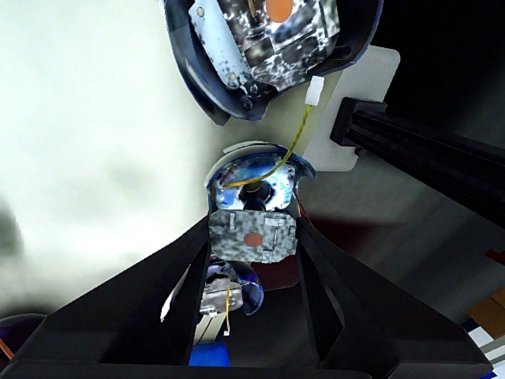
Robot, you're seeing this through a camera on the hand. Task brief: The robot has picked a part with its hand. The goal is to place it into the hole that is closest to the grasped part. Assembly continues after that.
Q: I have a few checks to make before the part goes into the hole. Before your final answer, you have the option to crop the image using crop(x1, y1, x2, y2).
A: crop(210, 150, 330, 270)
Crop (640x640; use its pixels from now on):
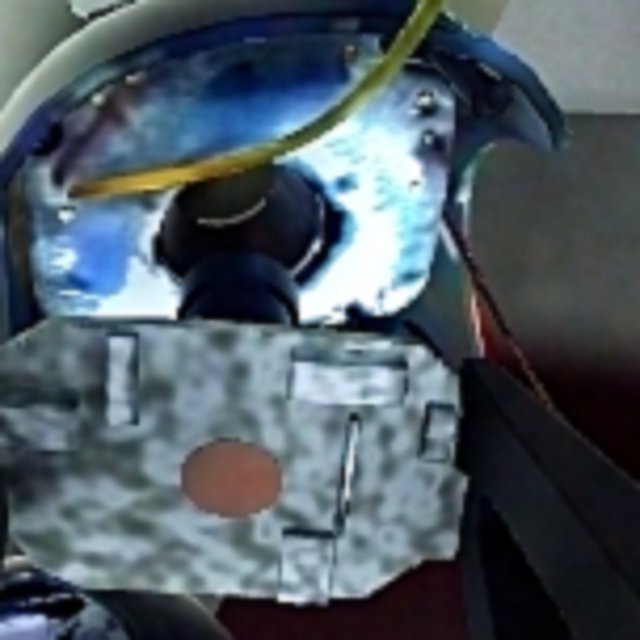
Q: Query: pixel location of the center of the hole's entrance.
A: (242, 232)
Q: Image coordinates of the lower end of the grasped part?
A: (239, 298)
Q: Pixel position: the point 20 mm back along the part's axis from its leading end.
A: (234, 396)
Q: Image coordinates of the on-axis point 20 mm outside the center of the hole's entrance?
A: (274, 322)
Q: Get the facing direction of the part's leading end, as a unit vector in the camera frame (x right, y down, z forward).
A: [0.03, -0.50, 0.86]
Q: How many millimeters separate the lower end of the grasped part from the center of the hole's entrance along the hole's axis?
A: 11 mm
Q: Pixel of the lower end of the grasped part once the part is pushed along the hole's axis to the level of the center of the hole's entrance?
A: (224, 252)
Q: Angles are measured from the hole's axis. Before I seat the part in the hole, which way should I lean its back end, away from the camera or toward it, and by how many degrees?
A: Away from the camera, by 7 degrees.
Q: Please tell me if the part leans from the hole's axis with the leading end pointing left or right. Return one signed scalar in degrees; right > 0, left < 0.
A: +11
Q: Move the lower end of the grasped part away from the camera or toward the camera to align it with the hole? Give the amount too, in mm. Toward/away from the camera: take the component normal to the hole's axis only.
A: toward, 2 mm
